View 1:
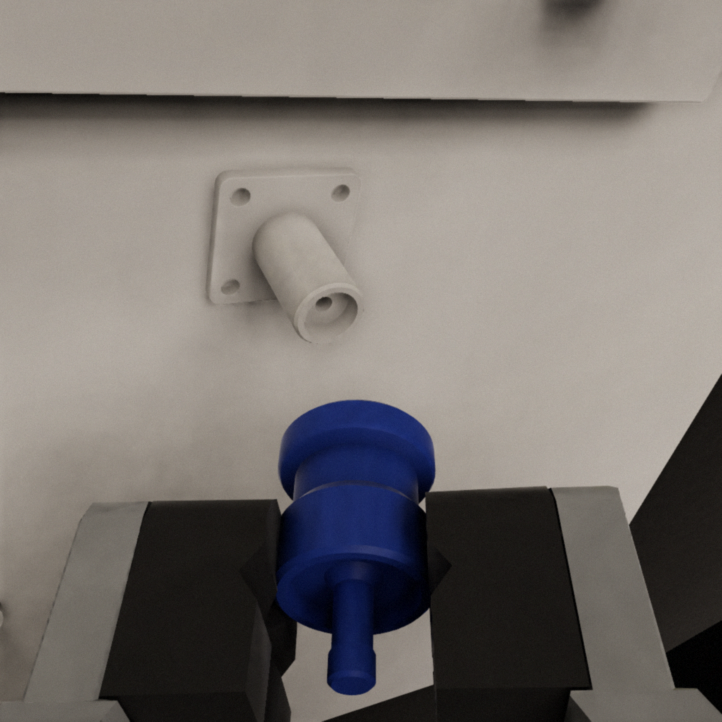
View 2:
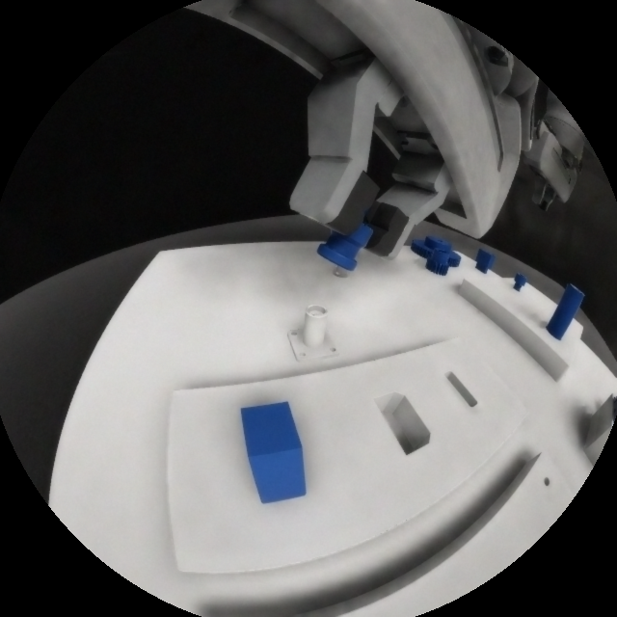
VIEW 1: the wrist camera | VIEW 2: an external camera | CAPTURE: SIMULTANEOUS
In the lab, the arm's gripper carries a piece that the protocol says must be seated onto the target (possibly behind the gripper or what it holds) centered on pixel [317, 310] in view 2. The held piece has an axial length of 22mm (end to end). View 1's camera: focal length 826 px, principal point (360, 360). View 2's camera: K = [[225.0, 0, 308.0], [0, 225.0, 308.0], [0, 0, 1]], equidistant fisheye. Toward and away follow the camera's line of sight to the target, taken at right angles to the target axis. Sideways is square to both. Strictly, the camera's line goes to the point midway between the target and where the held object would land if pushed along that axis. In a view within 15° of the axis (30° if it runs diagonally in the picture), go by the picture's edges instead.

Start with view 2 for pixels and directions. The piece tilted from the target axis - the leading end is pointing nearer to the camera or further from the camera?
nearer
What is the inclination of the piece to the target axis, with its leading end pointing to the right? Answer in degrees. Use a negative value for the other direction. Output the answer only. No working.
-20
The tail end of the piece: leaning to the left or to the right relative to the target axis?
right
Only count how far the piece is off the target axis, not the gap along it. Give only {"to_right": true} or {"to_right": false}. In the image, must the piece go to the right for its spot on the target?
{"to_right": false}
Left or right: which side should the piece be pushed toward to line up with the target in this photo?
left
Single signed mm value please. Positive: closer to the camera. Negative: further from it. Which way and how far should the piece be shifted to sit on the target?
2.9
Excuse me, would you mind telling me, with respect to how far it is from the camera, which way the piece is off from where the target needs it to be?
Too far from the camera
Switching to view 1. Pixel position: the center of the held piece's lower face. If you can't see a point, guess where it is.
(357, 449)
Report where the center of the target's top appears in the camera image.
(331, 316)
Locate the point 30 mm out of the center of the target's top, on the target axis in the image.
(463, 530)
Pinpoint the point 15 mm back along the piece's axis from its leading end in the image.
(353, 594)
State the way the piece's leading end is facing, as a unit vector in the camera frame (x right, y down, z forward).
[0.02, -0.68, 0.73]
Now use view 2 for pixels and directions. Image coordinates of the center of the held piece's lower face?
(334, 261)
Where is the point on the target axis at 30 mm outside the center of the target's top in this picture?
(327, 227)
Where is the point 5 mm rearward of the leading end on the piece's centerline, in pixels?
(341, 248)
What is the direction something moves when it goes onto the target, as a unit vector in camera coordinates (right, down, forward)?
[-0.09, 0.84, 0.54]
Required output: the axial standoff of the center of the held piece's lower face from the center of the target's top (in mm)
18.3
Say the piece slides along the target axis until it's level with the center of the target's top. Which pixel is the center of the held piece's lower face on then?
(327, 307)
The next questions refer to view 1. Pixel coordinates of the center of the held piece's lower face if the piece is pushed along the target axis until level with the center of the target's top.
(289, 328)
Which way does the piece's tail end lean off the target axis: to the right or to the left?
left
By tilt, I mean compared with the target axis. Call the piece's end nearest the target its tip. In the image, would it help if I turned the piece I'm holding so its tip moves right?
No
